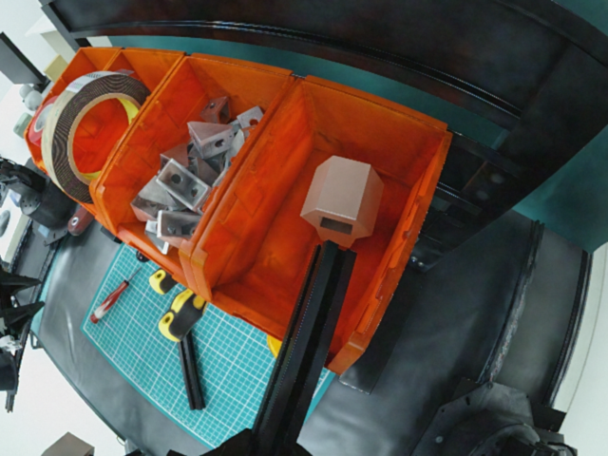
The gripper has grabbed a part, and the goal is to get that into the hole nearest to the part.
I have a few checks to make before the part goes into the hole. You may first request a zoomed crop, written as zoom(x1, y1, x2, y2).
zoom(230, 160, 430, 360)
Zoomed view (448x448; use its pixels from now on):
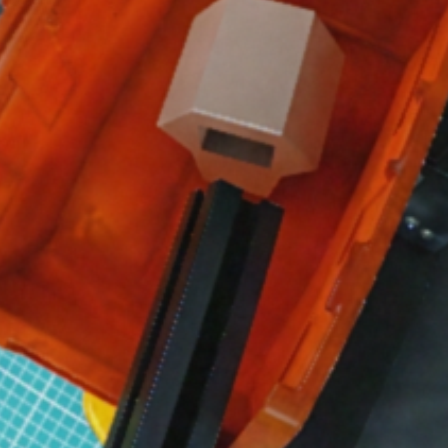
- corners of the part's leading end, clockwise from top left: (187, 193), (220, 178), (286, 209), (249, 221)
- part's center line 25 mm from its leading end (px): (208, 290)
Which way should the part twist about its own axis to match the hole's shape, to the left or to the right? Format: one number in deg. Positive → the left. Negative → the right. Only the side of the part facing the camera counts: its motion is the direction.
27
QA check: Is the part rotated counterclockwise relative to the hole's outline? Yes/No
No
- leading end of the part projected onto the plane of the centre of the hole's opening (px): (251, 149)
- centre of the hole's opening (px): (235, 147)
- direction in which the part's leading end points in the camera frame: [0.31, -0.88, 0.36]
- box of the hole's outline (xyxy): [197, 124, 275, 169]
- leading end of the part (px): (235, 201)
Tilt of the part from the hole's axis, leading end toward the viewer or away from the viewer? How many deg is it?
away, 6 deg
